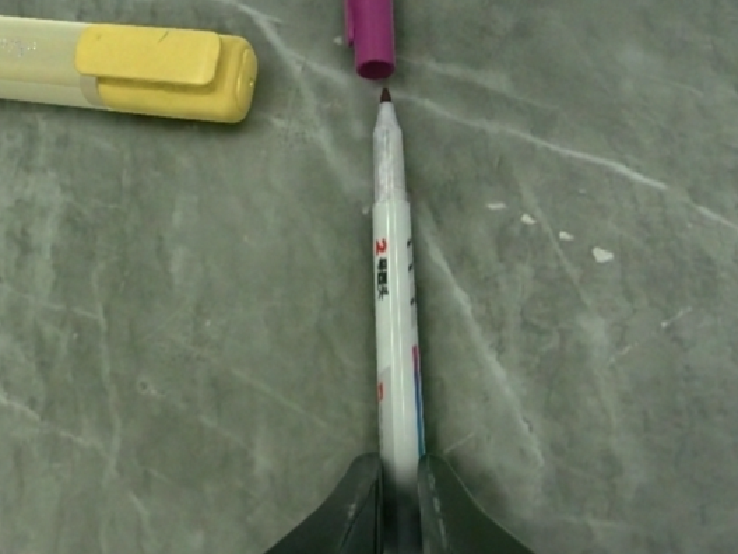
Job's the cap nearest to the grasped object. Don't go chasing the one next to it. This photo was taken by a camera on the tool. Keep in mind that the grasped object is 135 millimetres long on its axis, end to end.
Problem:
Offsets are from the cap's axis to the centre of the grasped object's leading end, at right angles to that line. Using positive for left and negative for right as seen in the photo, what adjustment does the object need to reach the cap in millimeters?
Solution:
+2.4 mm
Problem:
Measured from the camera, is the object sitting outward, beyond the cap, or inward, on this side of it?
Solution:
Outward
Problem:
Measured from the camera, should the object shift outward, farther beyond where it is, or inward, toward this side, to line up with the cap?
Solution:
Inward
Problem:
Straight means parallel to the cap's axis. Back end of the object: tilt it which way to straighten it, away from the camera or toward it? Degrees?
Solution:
Away from the camera, 3.5°
